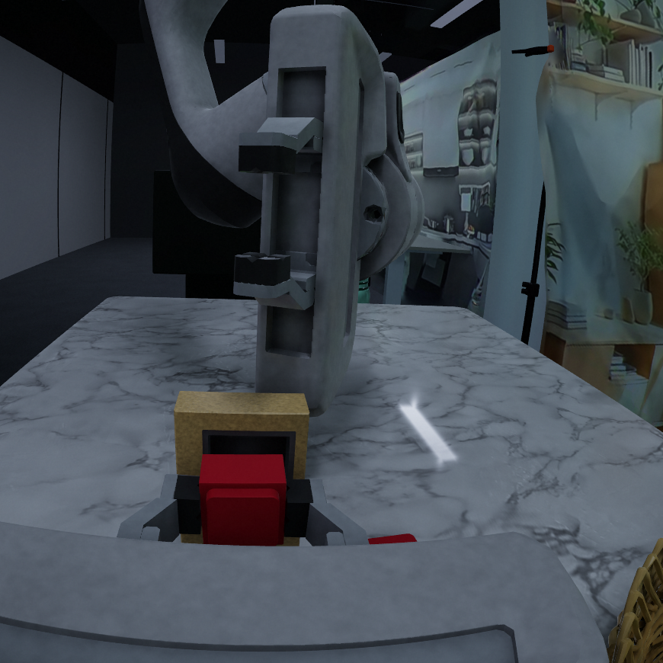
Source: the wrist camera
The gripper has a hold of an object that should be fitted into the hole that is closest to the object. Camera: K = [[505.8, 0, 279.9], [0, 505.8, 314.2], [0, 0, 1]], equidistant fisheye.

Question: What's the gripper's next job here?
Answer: Swing the object's rear end 4° toward the viewer, pivoting on its leading end. Move the object 2 mm to the right. Then slide it straight in.

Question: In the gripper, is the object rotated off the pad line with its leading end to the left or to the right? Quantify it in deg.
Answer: 1° left

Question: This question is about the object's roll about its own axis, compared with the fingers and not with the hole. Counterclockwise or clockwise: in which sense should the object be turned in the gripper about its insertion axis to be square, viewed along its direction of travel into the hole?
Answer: Clockwise

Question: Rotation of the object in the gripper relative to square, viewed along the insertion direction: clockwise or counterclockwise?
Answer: Counterclockwise

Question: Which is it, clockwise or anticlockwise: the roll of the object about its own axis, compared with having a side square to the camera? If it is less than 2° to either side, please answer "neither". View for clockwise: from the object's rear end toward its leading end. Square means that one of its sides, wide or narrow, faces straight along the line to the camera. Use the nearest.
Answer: neither
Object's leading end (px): (242, 485)
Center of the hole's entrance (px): (248, 470)
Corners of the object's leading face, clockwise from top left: (202, 453), (282, 453), (280, 514), (205, 514)
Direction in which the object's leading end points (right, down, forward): [-0.07, -0.31, 0.95]
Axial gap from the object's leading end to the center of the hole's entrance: 12 mm
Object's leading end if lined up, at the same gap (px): (248, 486)
